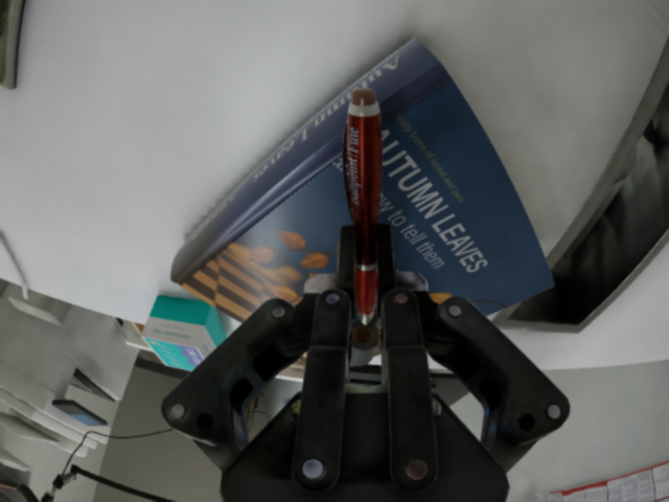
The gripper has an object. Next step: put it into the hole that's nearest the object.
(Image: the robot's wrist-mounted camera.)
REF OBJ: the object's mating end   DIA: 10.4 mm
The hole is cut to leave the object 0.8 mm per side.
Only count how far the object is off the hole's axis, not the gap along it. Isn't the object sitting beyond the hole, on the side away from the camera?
Yes
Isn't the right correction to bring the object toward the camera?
Yes
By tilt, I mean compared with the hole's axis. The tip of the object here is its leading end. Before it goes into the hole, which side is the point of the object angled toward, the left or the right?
It's angled toward the right.
